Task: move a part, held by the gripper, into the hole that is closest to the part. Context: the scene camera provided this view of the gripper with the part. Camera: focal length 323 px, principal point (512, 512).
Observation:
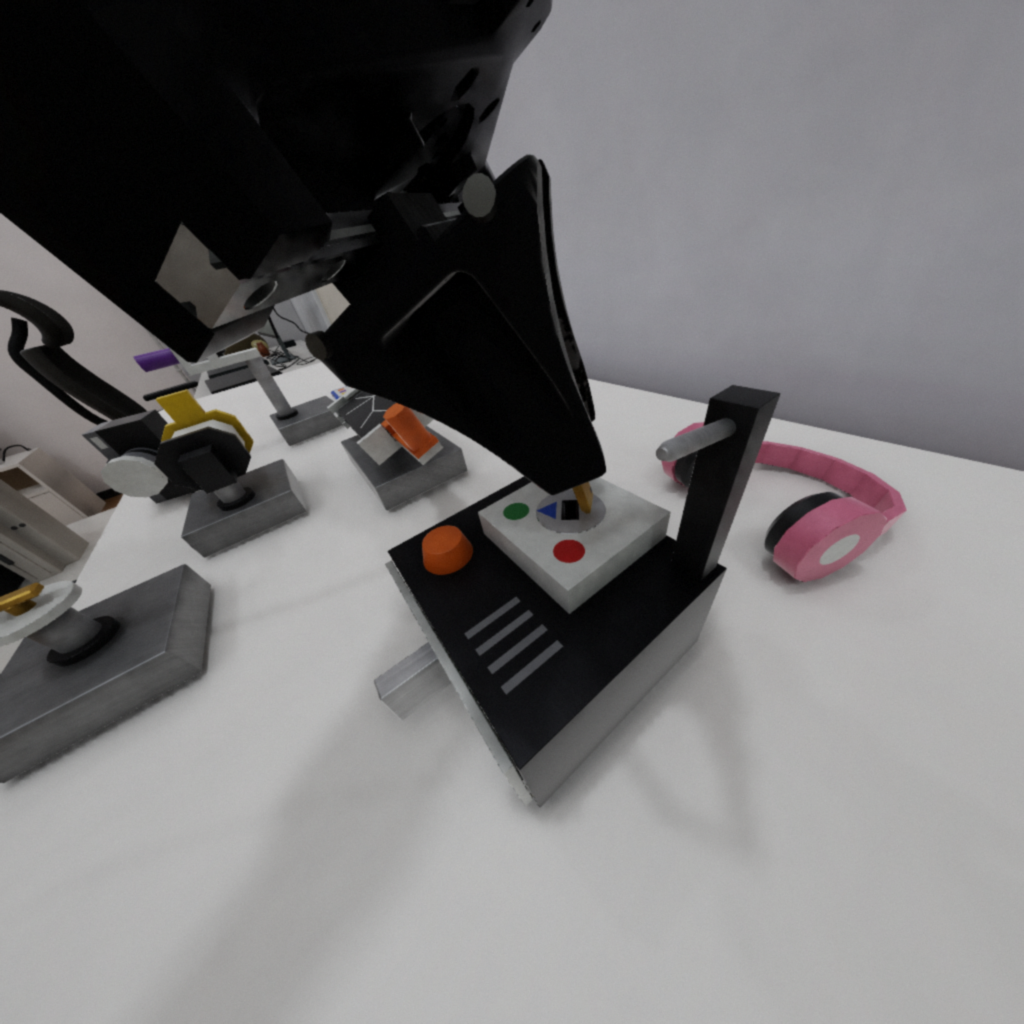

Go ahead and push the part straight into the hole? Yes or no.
No. Tilt the part's tail end 16 degrees to the right, pivoting on its lower end. Twist it 9 degrees anticlockwise, as seen from its tail end. Move the part 8.2 mm to the left. Then slide it straight in.
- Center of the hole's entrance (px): (570, 509)
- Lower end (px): (589, 507)
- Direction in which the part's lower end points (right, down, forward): [0.41, 0.71, 0.57]
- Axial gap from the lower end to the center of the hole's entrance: 1.1 mm
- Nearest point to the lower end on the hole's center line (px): (570, 507)
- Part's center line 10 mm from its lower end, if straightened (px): (589, 488)
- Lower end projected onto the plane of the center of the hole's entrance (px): (589, 509)
